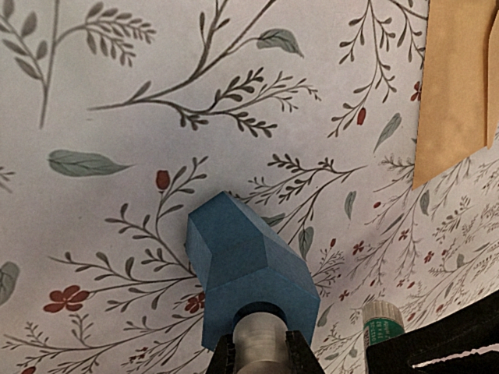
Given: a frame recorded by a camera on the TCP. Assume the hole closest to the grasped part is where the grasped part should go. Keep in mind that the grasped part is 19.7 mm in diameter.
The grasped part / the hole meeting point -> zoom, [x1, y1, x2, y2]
[200, 254, 320, 374]
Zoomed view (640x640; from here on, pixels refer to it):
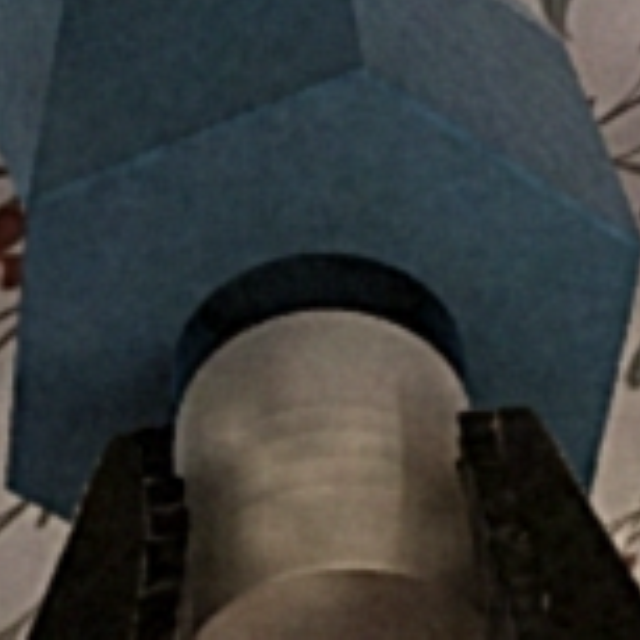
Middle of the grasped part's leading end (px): (324, 436)
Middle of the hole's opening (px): (319, 375)
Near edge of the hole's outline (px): (308, 253)
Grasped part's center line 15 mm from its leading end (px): (338, 632)
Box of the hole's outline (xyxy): [171, 252, 465, 491]
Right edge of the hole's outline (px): (466, 362)
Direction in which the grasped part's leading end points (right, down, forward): [-0.02, -0.23, 0.97]
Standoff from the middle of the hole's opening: 0.49 cm
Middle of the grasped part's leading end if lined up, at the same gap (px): (324, 431)
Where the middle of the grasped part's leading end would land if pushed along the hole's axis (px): (319, 380)
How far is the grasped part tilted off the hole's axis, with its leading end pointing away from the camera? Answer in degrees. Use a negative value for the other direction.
3.5
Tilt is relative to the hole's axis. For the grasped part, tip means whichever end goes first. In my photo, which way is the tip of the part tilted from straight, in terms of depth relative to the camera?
Away from the camera
